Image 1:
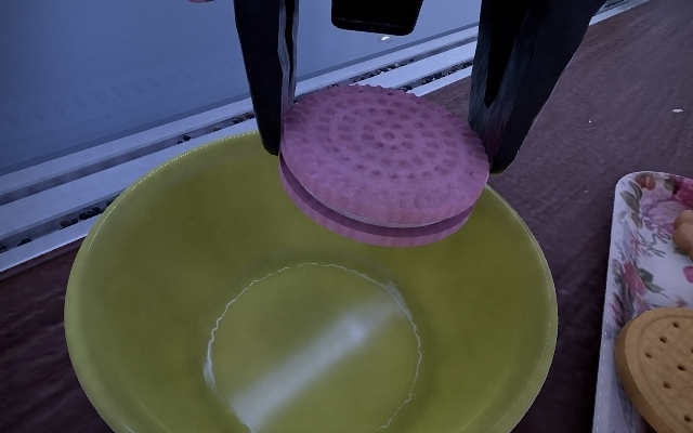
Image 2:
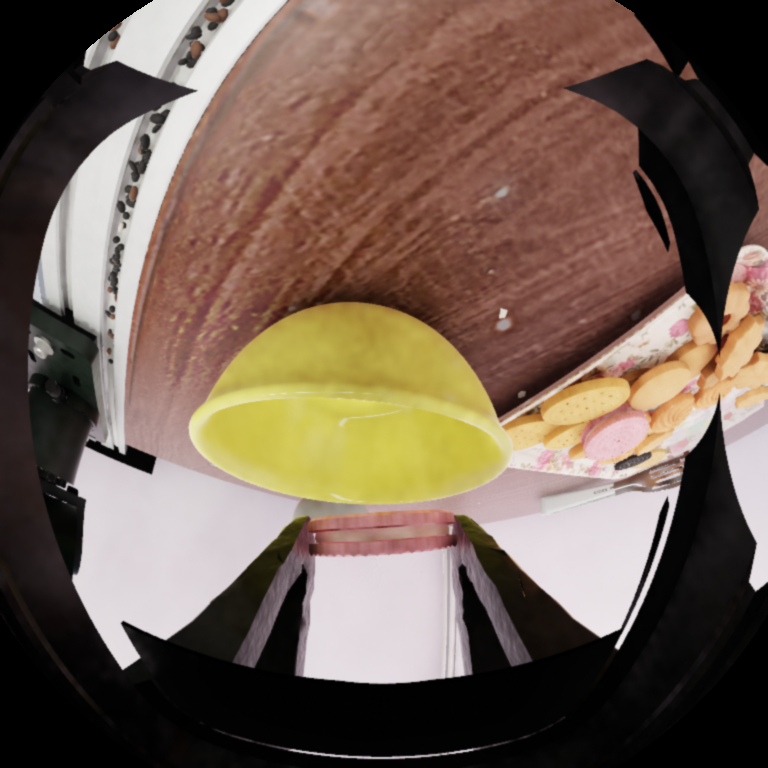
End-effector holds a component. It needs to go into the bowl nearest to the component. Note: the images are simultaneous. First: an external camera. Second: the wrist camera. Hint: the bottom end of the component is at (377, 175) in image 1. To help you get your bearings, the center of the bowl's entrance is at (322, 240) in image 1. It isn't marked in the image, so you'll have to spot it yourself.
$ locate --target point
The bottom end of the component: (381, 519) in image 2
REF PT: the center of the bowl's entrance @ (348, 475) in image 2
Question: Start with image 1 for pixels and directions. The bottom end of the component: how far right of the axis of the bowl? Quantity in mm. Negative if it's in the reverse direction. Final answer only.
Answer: 12
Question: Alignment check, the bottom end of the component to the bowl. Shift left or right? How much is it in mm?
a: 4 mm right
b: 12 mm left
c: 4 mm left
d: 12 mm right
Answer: b
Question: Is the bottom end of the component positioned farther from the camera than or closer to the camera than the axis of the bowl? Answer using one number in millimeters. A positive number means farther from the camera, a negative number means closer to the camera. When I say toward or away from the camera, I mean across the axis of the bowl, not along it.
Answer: 7
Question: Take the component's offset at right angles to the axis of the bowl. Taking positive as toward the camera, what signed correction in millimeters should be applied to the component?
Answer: +7 mm
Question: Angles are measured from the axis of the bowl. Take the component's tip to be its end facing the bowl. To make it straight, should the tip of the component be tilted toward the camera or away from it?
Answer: The tip should be tilted 3° toward the camera.
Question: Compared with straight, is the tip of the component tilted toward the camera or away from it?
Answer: The tip is tilted 3° away from the camera.
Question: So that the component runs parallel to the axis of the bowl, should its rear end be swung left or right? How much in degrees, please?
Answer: Left, 5°
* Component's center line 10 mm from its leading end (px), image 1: (386, 141)
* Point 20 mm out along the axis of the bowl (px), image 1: (325, 177)
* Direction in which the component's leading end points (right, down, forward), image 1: [-0.16, 0.70, 0.69]
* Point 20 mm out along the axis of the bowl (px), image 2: (345, 528)
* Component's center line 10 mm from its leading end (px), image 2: (383, 549)
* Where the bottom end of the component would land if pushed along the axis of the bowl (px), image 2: (382, 471)
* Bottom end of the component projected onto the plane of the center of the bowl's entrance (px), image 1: (370, 226)
